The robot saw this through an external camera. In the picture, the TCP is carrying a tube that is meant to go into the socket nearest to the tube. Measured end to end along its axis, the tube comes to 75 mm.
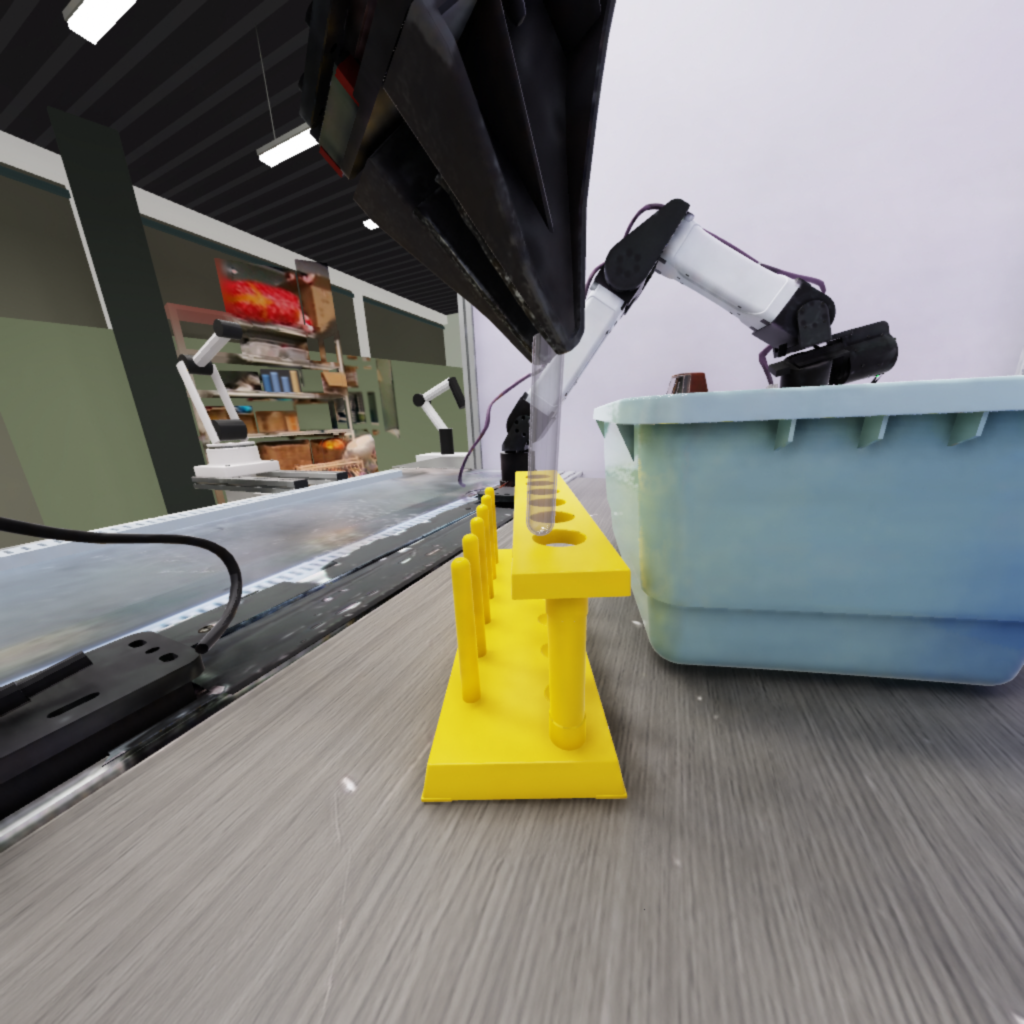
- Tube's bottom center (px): (539, 535)
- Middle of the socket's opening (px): (559, 537)
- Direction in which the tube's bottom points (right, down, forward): [-0.04, 0.99, 0.16]
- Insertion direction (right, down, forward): [0.04, 0.97, 0.25]
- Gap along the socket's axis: 2.2 mm
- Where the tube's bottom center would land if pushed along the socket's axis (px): (539, 540)
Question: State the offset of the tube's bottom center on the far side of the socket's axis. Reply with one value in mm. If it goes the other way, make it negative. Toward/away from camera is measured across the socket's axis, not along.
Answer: -3.9
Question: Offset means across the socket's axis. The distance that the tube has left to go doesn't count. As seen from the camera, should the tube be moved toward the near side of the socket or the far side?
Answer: far
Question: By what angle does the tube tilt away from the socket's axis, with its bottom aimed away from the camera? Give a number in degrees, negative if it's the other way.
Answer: -5.9
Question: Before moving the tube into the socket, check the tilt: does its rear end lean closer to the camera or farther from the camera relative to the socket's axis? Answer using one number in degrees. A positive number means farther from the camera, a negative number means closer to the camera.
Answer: +5.9
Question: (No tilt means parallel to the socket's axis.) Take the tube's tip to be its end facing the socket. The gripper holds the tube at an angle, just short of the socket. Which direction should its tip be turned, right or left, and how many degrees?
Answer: Right, 4.0 degrees
